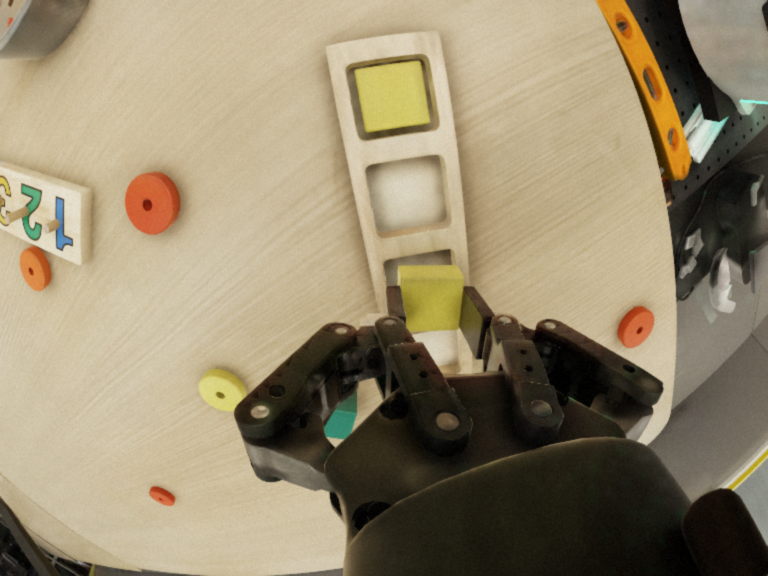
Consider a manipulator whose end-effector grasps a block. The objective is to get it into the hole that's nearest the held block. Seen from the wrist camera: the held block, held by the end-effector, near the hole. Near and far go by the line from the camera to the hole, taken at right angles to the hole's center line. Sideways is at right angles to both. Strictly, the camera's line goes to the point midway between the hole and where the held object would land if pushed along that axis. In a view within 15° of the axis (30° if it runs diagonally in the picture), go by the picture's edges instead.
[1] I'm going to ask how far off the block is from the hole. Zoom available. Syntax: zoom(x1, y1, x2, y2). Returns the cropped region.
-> zoom(350, 210, 490, 350)
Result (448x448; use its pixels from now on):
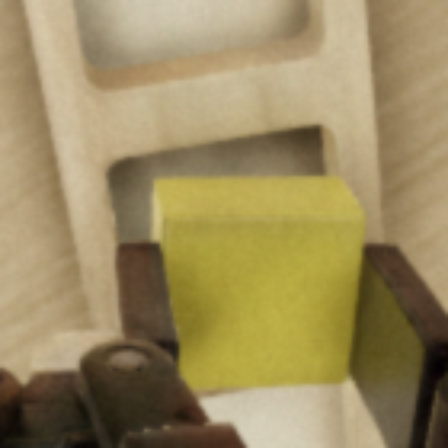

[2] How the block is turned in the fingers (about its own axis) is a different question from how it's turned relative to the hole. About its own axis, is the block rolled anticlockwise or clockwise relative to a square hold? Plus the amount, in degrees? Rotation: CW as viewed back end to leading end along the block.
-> anticlockwise, 0.5°

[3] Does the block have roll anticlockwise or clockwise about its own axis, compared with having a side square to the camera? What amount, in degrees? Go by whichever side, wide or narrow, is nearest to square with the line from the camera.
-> clockwise, 22.7°

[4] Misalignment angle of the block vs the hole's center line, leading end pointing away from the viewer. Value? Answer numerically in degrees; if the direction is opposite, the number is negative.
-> 3.2

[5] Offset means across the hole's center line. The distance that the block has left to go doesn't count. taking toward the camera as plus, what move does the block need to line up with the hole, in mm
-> +1.0 mm

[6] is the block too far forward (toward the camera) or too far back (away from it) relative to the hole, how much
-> too far back, 1.0 mm

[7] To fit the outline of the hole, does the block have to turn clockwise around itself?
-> no

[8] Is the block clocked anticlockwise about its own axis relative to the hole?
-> no
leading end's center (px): (243, 261)
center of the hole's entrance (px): (233, 244)
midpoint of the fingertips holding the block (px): (252, 297)
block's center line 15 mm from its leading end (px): (259, 300)
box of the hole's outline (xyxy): [101, 121, 349, 357]
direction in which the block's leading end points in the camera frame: [-0.05, -0.41, 0.91]
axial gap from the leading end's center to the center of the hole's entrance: 4.9 mm
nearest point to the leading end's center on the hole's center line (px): (237, 258)
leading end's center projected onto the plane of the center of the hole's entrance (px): (239, 248)
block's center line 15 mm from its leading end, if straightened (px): (259, 305)
